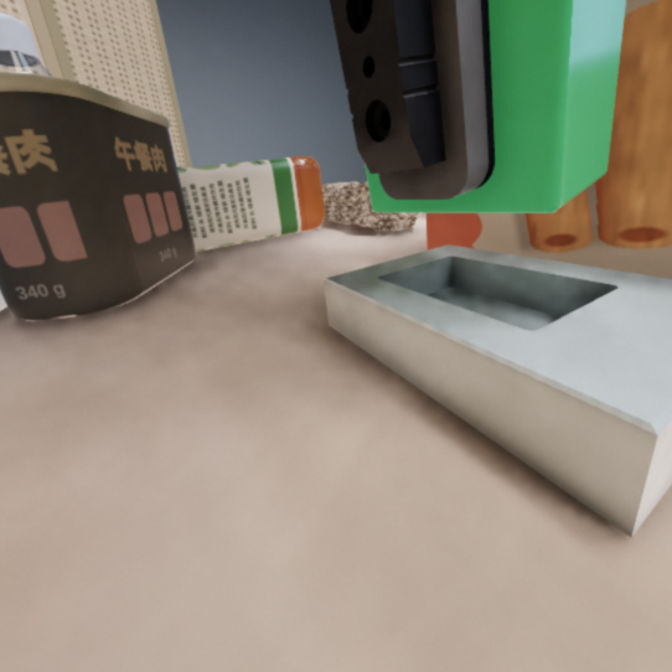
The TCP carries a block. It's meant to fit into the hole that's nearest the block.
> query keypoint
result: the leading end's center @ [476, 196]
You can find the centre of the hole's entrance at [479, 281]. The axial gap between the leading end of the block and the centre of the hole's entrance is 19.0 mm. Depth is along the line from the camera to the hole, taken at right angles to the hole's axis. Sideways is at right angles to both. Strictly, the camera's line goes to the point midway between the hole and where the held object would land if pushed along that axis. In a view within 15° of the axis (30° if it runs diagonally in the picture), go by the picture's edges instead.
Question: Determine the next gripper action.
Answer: Tilt the block's upper end 4° right and 6° farther from the camera, pivoting on its leading end. Turn it 10° clockwise, as seen from its upper end. Move the block 1 mm right and 3 mm closer to the camera. Then guide it straight in.

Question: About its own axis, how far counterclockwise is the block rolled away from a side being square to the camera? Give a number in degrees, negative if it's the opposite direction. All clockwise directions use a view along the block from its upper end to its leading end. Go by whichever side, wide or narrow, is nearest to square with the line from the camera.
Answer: -27
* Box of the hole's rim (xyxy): [375, 255, 620, 332]
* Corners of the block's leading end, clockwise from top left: [370, 214], [434, 187], [608, 175], [558, 215]
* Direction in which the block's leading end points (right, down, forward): [0.21, 0.91, 0.36]
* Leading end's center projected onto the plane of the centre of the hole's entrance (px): [473, 276]
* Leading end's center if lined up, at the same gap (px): [483, 198]
